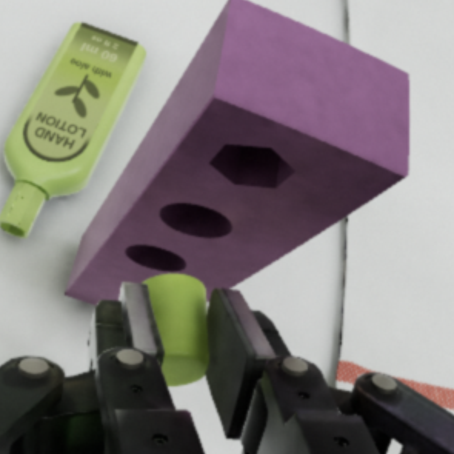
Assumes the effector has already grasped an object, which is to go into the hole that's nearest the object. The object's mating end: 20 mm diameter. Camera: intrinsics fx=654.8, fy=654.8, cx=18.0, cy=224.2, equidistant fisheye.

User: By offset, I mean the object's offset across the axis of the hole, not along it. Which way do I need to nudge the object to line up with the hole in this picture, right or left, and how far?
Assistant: Right, 2.4 mm
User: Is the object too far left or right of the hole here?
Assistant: left
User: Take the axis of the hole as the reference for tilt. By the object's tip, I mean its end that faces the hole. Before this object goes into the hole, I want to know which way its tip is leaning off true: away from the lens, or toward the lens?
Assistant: Away from the lens
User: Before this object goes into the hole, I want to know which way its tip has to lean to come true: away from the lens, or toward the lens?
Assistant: Toward the lens
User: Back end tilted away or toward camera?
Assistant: toward
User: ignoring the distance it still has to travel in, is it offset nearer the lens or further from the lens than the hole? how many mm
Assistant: further from the lens, 3.9 mm
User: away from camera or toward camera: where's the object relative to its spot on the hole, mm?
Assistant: away from camera, 3.9 mm
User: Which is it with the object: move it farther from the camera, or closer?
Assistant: Move it closer to the camera, 3.9 mm.
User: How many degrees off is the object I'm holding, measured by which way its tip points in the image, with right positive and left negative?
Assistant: -15°
